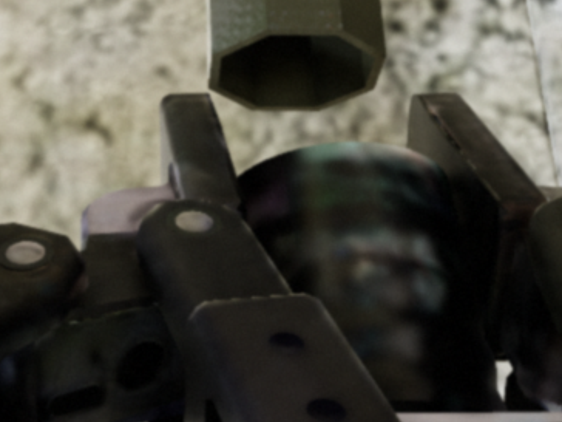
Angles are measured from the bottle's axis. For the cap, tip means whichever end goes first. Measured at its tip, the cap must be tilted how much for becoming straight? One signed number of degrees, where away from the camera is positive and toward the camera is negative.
-8°

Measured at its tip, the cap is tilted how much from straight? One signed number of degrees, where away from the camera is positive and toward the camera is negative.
+8°

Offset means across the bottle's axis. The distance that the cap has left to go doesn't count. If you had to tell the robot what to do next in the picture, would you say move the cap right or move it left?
I'd say move it left.

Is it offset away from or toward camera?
Away

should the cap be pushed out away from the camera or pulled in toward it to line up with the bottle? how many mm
pulled in toward the camera, 1.5 mm

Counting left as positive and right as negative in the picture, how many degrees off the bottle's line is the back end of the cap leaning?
-5°

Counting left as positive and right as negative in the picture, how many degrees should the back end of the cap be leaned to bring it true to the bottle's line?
5°

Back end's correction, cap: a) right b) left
b
